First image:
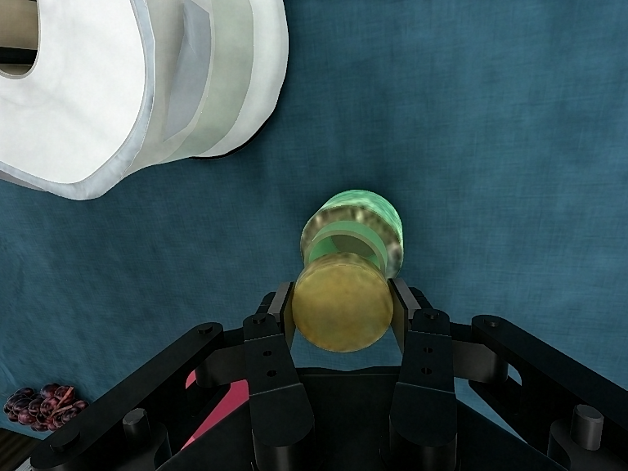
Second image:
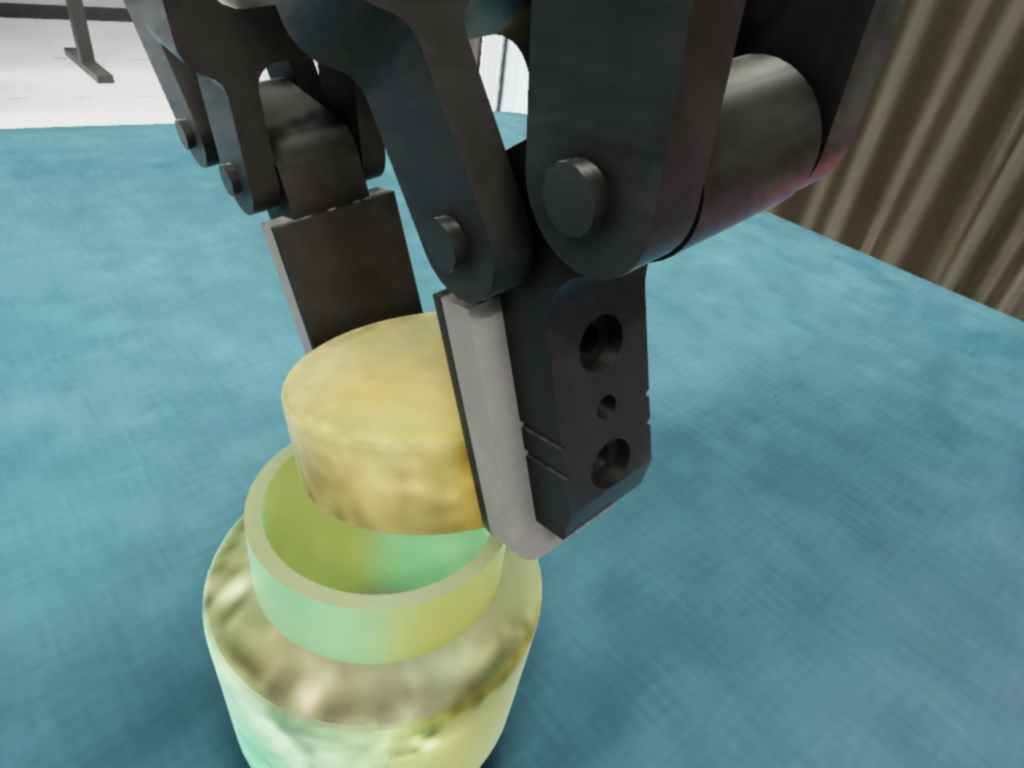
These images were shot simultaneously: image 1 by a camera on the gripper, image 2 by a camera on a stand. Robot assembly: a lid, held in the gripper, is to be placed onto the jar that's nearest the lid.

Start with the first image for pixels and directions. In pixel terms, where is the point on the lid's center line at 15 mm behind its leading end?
[342, 311]

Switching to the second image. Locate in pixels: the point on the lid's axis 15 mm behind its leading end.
[436, 361]

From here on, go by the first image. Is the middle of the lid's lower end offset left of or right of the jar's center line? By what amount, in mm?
Right, 4 mm

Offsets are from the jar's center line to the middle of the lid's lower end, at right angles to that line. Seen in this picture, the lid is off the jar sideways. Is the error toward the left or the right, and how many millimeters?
Toward the right, 4 mm

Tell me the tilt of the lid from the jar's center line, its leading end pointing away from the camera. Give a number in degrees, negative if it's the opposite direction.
8

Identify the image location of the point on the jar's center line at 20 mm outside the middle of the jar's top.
[335, 288]

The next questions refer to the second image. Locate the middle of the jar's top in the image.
[383, 498]

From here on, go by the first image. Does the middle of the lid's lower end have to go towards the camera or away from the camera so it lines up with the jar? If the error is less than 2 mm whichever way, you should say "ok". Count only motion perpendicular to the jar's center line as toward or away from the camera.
Towards

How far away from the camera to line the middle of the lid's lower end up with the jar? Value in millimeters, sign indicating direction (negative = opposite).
-11

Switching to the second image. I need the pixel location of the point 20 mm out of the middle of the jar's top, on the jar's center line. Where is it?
[385, 400]

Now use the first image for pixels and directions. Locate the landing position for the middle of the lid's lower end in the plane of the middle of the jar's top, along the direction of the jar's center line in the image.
[343, 287]

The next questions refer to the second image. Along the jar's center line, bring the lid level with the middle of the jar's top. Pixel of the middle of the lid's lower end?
[443, 474]

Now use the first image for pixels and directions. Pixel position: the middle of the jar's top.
[343, 267]

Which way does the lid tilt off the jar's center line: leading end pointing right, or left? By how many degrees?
Left, 11°

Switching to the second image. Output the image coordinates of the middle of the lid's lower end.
[446, 442]

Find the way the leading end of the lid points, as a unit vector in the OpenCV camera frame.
[0.06, 0.89, 0.45]

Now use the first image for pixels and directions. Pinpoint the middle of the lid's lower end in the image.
[341, 294]

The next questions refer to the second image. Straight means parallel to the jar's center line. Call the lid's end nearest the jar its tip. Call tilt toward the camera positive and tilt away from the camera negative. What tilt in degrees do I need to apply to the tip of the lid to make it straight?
-9°

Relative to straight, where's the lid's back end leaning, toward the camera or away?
It's leaning away from the camera.

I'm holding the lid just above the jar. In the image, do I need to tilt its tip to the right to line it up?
No

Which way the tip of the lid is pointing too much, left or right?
It points too much to the right.
